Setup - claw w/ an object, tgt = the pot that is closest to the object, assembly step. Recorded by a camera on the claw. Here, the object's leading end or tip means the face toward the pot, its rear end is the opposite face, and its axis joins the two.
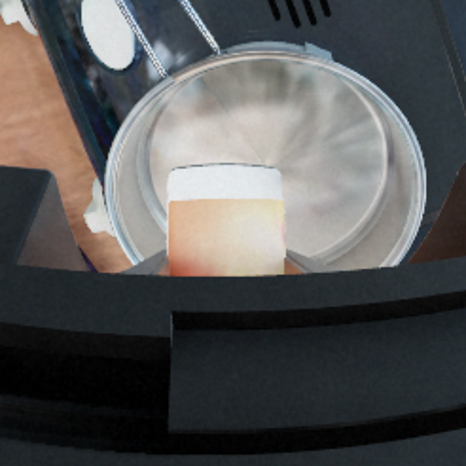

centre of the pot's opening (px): [265, 205]
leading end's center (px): [223, 246]
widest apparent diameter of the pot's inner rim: 302 px
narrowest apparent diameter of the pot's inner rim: 258 px
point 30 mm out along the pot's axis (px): [261, 256]
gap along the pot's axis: 24.3 mm
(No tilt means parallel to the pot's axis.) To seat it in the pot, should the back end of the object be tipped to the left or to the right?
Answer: left
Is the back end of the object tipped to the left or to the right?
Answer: right
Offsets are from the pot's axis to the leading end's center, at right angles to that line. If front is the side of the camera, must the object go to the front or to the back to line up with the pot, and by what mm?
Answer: To the front, 1.7 mm.
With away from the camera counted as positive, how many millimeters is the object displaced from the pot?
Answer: 1.7 mm
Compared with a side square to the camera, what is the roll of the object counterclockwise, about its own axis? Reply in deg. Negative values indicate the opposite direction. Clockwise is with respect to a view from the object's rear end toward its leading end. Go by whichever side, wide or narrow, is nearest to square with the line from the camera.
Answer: -2
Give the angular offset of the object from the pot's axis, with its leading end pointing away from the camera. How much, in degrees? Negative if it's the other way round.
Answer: -10
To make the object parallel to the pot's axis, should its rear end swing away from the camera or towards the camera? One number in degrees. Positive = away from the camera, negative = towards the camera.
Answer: -10
